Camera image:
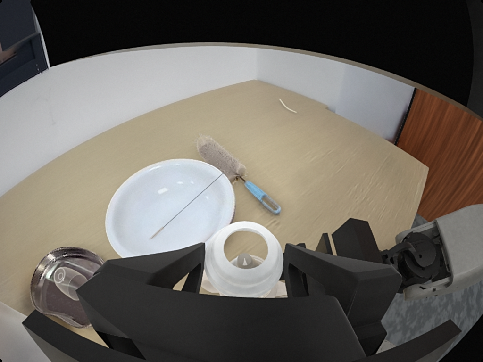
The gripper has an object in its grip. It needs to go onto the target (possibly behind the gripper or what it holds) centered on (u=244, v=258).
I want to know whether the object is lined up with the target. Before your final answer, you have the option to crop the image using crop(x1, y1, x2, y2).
crop(180, 200, 300, 320)
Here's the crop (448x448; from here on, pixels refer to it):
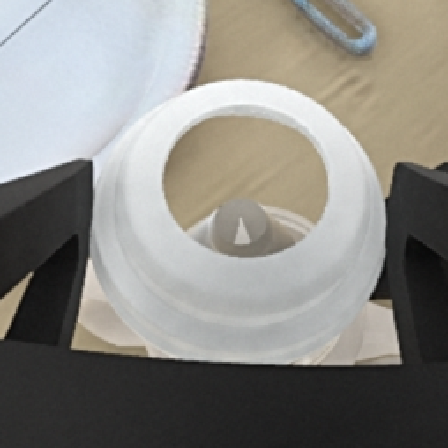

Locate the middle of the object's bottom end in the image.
(237, 229)

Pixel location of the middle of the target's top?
(241, 219)

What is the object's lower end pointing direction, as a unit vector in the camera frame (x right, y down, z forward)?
[-0.05, 0.66, 0.75]

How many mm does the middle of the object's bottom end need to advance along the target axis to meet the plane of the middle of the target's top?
3.7 mm

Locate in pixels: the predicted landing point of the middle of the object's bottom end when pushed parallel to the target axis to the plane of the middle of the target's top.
(237, 237)

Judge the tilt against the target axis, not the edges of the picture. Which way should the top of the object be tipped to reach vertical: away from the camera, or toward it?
away

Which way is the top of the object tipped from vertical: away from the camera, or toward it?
toward

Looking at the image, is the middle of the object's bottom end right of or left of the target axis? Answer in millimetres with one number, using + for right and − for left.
-0.7

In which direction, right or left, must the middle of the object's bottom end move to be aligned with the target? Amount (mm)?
0.7 mm right

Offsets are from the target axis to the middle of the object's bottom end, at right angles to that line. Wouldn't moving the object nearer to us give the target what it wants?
No

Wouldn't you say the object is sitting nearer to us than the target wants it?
Yes

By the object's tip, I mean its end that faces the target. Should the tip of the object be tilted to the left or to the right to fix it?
The tip should be tilted to the right.

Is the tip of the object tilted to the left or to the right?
The tip is tilted to the left.
